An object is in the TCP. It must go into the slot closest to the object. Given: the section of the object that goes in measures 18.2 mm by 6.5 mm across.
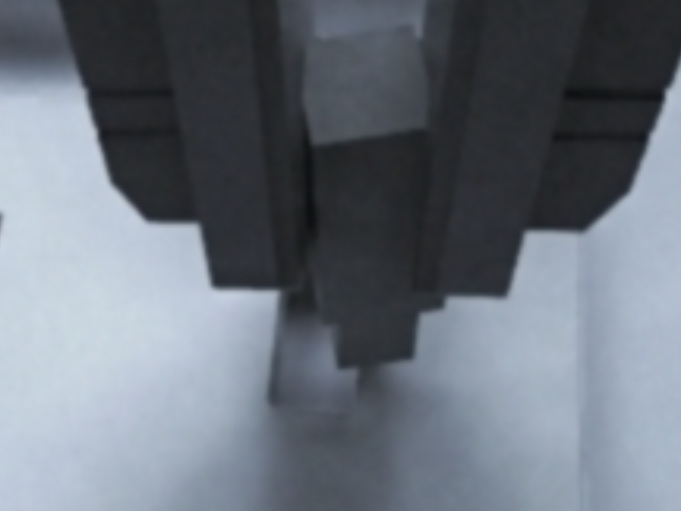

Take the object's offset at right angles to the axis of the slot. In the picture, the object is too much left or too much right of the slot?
Too much right

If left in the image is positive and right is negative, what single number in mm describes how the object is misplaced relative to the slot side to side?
-3.3 mm

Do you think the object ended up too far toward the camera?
No

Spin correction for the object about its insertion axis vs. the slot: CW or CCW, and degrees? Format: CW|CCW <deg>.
CW 14

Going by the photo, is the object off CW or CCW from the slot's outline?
It's off 14° CCW.
